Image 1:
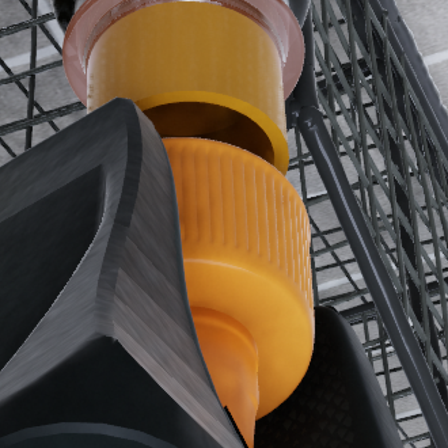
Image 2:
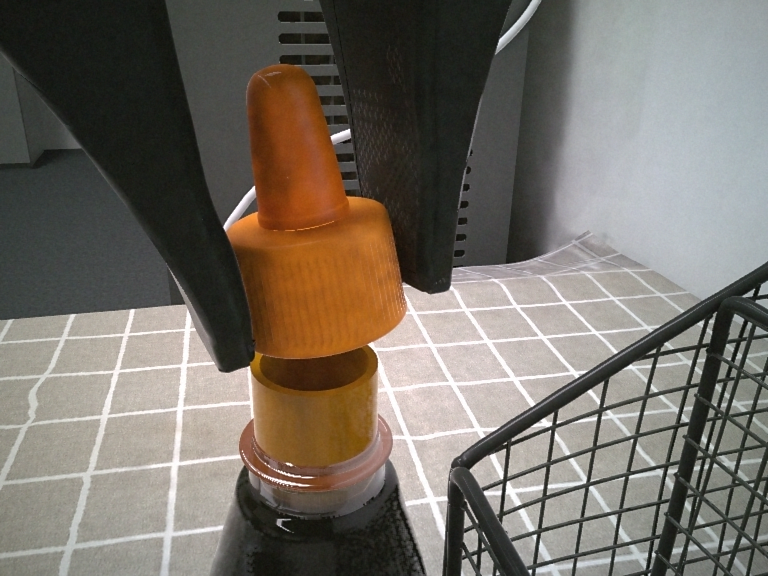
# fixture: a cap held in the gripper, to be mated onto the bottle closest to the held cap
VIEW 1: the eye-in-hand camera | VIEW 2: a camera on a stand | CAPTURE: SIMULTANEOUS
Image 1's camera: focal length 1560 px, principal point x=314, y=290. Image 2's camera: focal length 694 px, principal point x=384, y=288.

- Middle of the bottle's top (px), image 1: x=188, y=163
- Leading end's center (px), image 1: x=179, y=239
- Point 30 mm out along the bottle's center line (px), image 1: x=197, y=360
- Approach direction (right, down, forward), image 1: [-0.08, -0.79, 0.61]
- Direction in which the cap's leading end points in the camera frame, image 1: [-0.10, -0.68, 0.73]
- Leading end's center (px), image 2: x=324, y=318
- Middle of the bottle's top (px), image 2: x=314, y=361
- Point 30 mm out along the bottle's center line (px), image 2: x=312, y=215
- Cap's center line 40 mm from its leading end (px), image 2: x=284, y=102
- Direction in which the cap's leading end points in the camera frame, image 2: [0.13, 0.92, 0.38]
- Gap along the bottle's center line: 10.3 mm
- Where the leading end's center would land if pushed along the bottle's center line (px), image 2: x=324, y=366
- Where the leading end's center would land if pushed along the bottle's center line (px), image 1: x=176, y=176

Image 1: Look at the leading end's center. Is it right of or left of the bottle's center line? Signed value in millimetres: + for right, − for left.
-1.6

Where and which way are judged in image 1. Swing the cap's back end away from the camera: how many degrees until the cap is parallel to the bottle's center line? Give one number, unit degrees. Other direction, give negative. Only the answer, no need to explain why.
9

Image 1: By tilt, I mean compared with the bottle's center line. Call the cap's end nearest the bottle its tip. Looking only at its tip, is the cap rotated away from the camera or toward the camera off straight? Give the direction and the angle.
Away from the camera, 9°

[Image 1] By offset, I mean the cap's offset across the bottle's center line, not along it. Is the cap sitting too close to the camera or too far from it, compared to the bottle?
Too far

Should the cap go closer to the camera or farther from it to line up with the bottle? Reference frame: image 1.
Closer
